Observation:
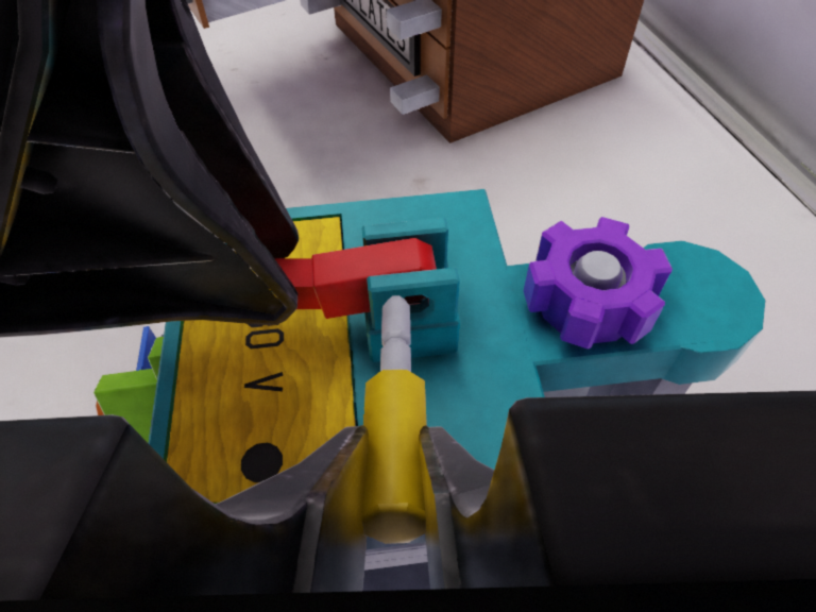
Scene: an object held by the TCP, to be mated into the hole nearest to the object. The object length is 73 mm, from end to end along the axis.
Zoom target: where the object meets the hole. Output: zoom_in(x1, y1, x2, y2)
zoom_in(280, 220, 450, 390)
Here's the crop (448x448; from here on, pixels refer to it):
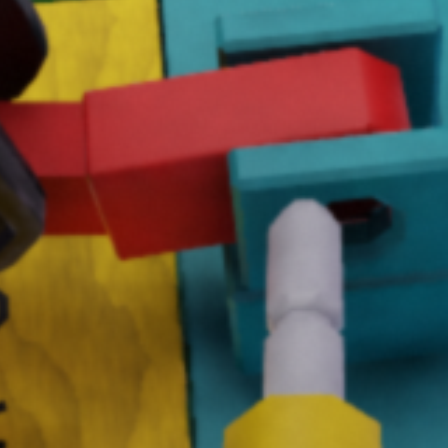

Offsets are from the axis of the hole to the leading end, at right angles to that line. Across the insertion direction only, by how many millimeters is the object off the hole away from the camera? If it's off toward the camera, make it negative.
-9.1 mm

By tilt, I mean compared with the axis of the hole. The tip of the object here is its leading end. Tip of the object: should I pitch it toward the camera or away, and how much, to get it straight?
Toward, 13°

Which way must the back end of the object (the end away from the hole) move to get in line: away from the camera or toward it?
Away from the camera

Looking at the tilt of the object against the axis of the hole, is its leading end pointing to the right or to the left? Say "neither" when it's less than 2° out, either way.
right

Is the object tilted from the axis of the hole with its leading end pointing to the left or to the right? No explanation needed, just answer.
right

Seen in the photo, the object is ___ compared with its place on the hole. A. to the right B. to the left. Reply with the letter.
B

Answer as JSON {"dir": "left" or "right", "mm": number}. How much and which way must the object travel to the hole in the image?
{"dir": "right", "mm": 5.4}
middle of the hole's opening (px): (354, 230)
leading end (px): (305, 215)
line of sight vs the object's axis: 41°
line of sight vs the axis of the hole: 54°
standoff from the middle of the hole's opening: 3.7 mm
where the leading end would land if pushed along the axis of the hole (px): (302, 189)
